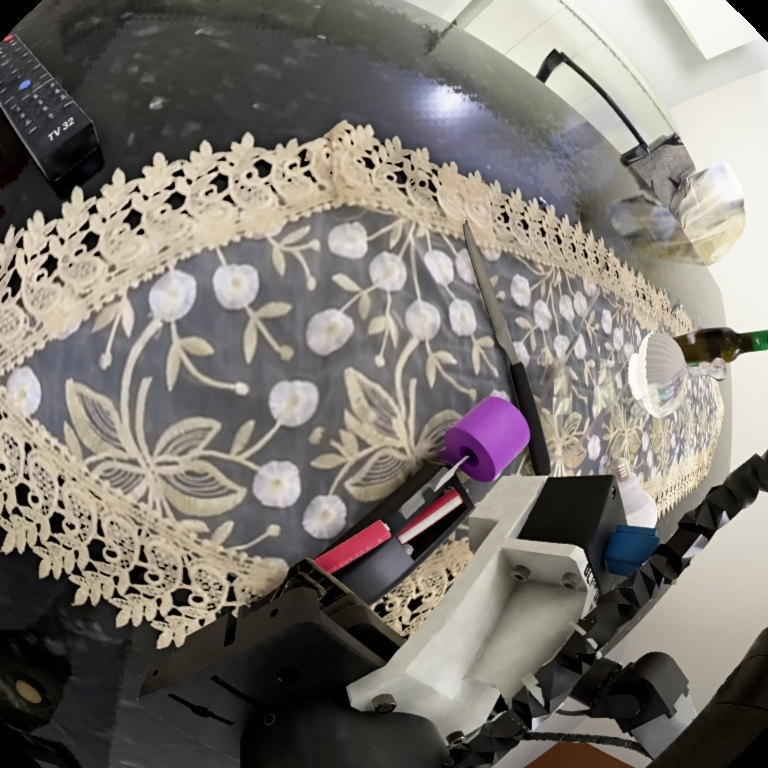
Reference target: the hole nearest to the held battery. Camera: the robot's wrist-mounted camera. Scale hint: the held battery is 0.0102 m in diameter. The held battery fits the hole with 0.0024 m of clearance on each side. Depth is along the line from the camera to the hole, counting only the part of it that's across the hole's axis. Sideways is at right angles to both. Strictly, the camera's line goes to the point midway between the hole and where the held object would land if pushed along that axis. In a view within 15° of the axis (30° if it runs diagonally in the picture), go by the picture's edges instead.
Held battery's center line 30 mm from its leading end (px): (337, 557)
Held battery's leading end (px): (387, 526)
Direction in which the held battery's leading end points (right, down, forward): [0.83, -0.52, 0.19]
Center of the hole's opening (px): (468, 456)
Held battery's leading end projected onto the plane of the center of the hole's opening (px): (470, 455)

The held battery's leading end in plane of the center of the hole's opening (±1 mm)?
No
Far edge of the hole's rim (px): (464, 460)
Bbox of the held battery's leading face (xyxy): [382, 518, 393, 534]

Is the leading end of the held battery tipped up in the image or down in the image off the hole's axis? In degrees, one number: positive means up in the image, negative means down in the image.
-6

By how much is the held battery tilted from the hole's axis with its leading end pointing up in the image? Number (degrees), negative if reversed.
-6

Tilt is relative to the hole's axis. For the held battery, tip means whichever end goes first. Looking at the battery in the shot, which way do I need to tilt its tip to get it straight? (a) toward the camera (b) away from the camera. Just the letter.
b

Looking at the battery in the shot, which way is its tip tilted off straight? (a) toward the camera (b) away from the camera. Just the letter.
a
